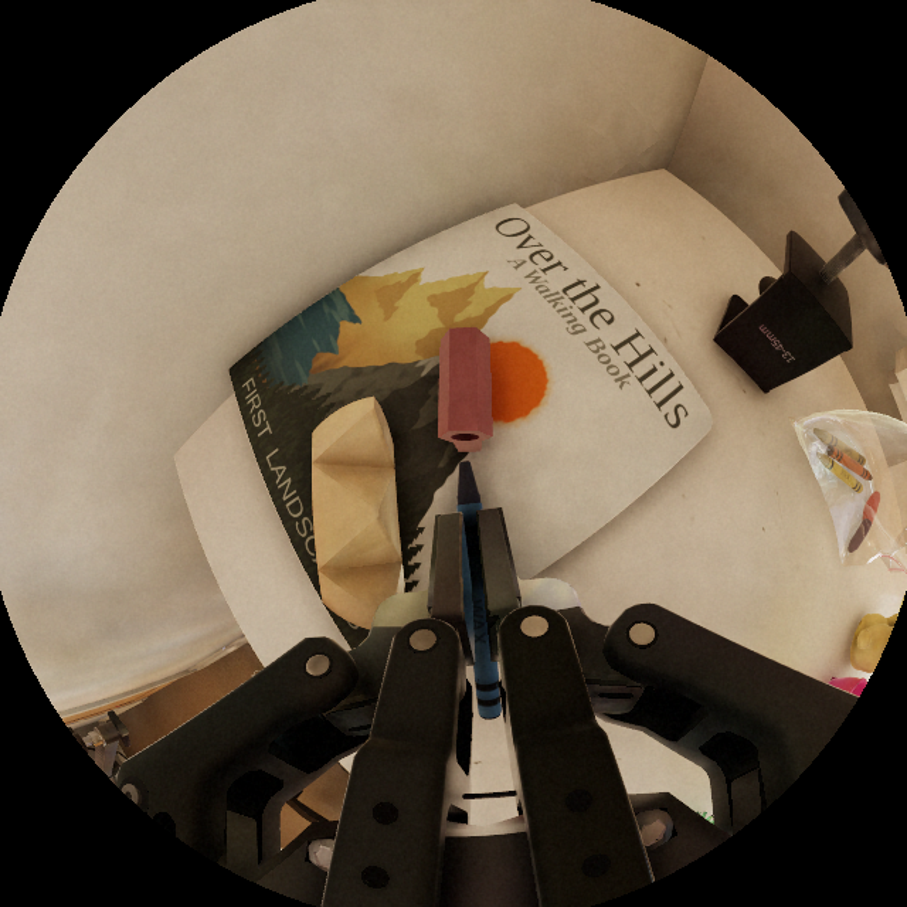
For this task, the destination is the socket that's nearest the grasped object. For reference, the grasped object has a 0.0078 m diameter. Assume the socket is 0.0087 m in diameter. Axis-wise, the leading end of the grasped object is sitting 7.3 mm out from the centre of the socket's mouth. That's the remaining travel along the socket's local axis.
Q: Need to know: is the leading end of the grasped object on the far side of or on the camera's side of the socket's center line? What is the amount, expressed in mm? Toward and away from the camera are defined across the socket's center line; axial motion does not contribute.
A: Far side, 1.7 mm
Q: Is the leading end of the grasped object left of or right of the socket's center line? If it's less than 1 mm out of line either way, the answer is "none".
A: none
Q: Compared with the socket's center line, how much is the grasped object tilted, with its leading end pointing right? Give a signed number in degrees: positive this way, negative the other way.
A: -6.3
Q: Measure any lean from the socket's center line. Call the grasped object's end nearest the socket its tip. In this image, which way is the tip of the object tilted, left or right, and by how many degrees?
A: Left, 6.3 degrees
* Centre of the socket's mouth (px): (465, 437)
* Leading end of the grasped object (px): (464, 461)
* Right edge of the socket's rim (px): (479, 437)
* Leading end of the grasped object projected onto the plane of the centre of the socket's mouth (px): (464, 438)
